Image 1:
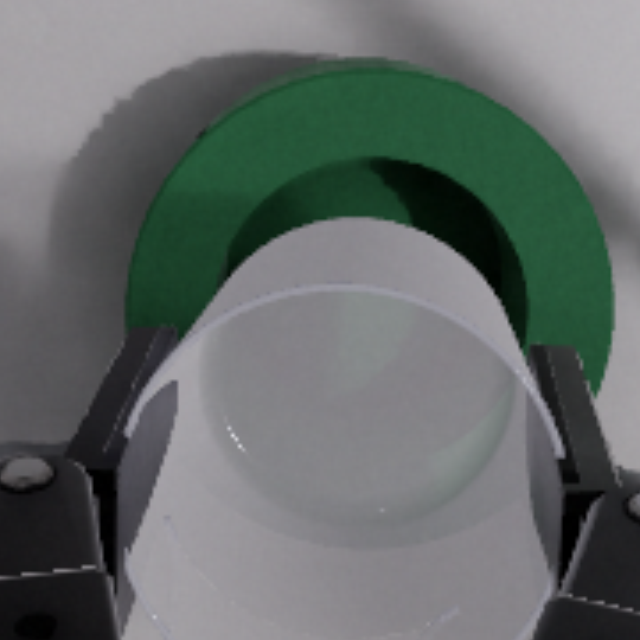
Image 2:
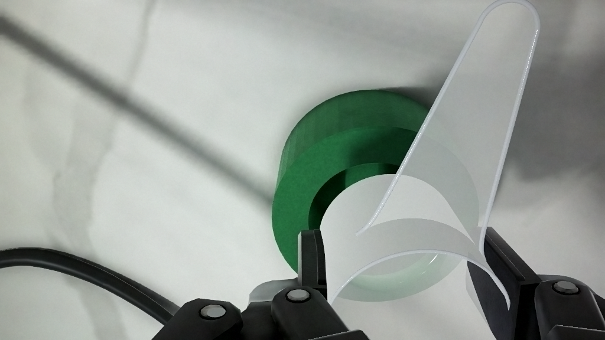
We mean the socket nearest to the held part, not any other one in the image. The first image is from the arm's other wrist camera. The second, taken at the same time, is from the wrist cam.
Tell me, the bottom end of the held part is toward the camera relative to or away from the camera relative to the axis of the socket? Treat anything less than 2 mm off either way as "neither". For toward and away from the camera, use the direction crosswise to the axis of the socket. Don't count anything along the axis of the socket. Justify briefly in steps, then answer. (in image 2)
Image 2: leading end at (385, 231), socket at (374, 222)
Image 1: leading end at (357, 369), socket at (371, 313)
Let g be the gap along the axis, d the offset away from image 2's camera, and s the offset to the right in image 2
s ≈ 3.2 mm
In image 2 it looks 3.4 mm out along the axis: 0.54 g + 0.84 d - 0.01 s = 3.4
In image 1 it looks 7.1 mm out along the axis: 0.23 g - 0.97 d - 0.05 s = 7.1
Solving: g = 13.1 mm, d = -4.4 mm
Answer: toward

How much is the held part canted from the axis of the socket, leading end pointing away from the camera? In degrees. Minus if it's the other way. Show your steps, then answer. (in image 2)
Leading end at (385, 231)
30 mm back along its center line: (402, 286)
If it were straight, that would be at (395, 289)
The difference has a component of 1.7 px toward the camera
At about 2.84 px/mm, that's 1.7 / 2.84 = 0.6 mm
Its tail end leans asin(0.6 / 30) = 1° that way, so its leading end points away from the camera
Answer: +1

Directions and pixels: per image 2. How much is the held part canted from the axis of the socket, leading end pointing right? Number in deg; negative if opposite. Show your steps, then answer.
Leading end at (385, 231)
30 mm back along its center line: (402, 286)
If it were straight, that would be at (395, 289)
The difference has a component of 8.1 px right
At about 3.61 px/mm, that's 8.1 / 3.61 = 2.2 mm
Its tail end leans asin(2.2 / 30) = 4° that way, so its leading end points left
Answer: -4
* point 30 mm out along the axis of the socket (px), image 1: (382, 368)
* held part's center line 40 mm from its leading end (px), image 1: (344, 478)
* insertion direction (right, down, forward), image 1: [-0.04, -0.09, 1.00]
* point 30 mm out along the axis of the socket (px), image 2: (381, 274)
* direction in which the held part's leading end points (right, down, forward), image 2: [-0.03, -0.42, 0.91]
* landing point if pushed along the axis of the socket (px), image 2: (381, 210)
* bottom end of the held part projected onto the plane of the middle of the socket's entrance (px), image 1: (354, 345)
